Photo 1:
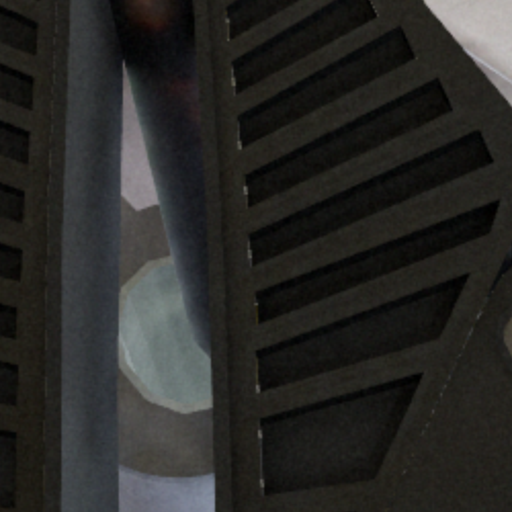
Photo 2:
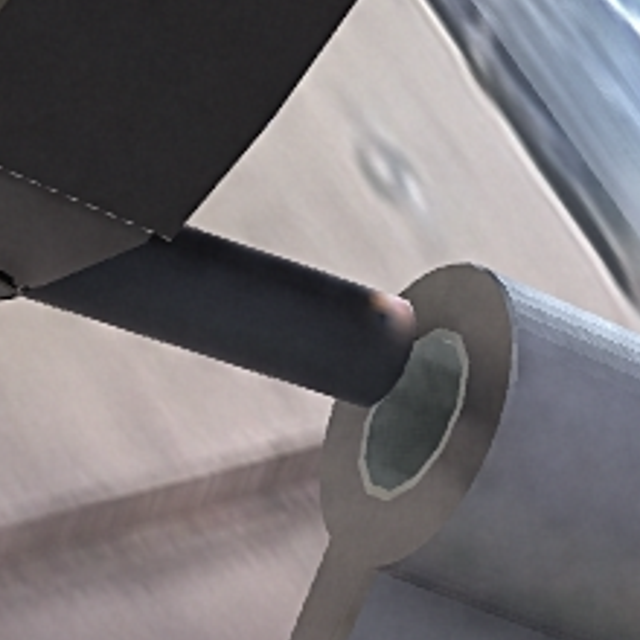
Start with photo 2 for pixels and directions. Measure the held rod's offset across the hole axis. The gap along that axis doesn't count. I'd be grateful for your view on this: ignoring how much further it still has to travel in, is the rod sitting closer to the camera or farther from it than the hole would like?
farther
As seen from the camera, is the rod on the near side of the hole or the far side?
far
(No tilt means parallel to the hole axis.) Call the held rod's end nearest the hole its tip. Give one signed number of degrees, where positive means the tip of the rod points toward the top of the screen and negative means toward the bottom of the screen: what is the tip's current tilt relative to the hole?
4
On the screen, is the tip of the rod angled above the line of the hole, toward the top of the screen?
Yes
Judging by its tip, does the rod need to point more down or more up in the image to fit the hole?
down
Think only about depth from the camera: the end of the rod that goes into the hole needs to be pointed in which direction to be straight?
Away from the camera
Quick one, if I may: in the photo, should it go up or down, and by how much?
Down, 4.5 mm
